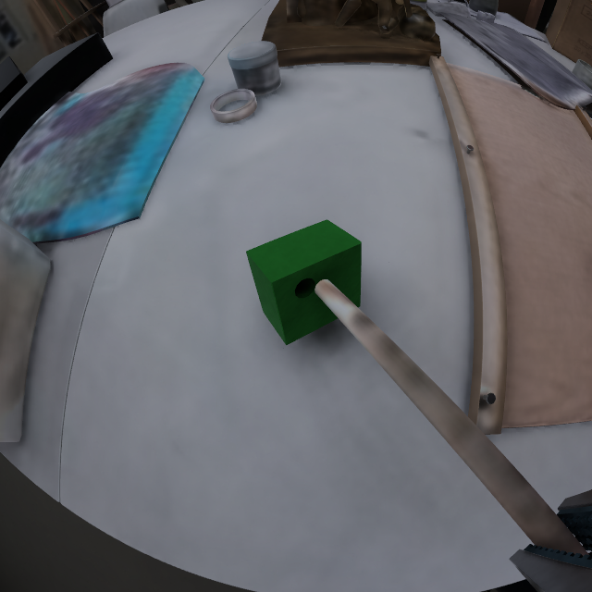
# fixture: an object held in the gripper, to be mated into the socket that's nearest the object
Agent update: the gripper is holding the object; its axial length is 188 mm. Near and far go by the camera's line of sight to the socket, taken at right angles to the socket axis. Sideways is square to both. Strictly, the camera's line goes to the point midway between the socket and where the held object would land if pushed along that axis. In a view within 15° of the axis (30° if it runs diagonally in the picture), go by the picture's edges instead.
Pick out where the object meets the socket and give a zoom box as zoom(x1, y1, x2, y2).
zoom(250, 230, 360, 340)
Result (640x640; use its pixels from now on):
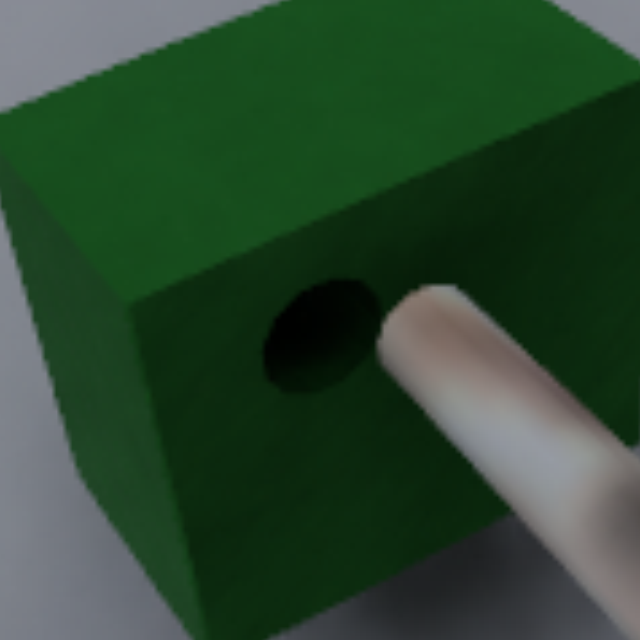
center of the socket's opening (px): [322, 337]
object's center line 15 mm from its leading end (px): [534, 442]
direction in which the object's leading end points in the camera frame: [-0.48, -0.56, 0.67]
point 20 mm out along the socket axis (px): [461, 483]
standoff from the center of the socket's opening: 6 mm
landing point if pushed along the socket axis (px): [385, 292]

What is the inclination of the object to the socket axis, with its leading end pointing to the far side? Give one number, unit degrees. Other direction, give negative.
-1

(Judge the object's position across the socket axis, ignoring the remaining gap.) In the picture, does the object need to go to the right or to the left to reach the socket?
It needs to go to the left.

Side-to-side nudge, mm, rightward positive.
-6 mm
